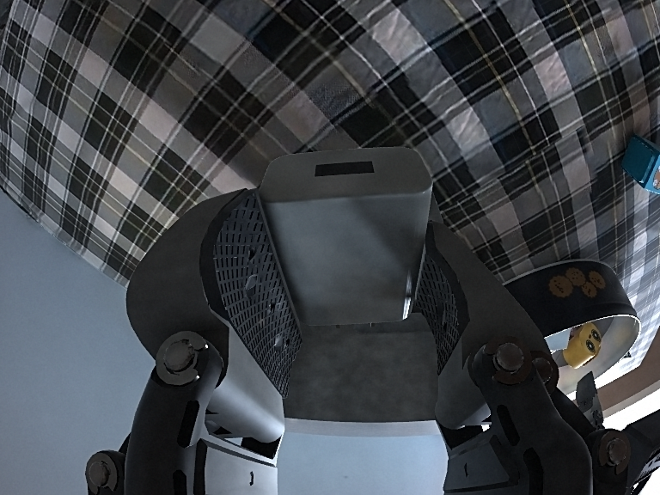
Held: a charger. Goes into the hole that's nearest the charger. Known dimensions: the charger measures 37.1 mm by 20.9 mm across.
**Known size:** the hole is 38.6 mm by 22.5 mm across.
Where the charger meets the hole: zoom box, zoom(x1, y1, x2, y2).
zoom(150, 90, 530, 470)
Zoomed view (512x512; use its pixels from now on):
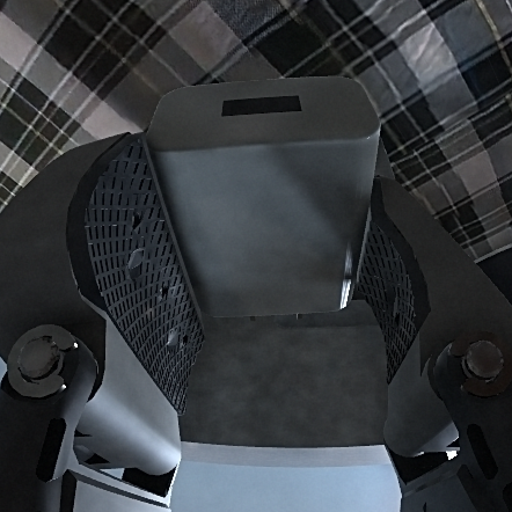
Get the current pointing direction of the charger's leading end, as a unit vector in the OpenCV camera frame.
[0.10, 0.71, 0.69]
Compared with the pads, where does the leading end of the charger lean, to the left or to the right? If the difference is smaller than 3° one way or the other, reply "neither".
neither
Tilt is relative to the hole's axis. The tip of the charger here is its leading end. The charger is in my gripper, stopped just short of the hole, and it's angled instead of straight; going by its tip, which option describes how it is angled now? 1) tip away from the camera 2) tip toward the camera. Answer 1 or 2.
1
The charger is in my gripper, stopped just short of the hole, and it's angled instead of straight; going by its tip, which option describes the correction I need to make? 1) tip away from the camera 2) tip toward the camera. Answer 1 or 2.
2
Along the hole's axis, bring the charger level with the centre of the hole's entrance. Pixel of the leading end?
[277, 328]
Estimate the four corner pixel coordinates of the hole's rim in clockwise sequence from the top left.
[272, 269], [388, 266], [398, 324], [269, 327]
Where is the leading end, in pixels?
[276, 313]
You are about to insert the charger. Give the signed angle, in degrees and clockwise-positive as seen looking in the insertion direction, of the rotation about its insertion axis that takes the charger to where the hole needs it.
+3.8°
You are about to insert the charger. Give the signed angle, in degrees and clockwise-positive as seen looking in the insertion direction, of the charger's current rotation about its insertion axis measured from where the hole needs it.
-3.8°
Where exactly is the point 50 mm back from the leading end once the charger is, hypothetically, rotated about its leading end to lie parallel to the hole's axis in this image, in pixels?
[262, 164]
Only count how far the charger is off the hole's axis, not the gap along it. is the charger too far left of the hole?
yes
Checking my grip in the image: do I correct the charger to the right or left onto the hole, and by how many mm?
Right, 16.5 mm
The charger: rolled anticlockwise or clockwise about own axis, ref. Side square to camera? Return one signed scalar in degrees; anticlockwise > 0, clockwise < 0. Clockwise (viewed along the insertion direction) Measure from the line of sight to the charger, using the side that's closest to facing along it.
-1.1
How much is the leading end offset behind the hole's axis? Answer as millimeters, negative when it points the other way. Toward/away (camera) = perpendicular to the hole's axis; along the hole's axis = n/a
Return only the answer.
-11.9
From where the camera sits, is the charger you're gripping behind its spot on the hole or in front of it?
In front
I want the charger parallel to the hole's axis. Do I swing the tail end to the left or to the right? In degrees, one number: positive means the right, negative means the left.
-1.1
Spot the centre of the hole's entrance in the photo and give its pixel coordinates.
[332, 295]
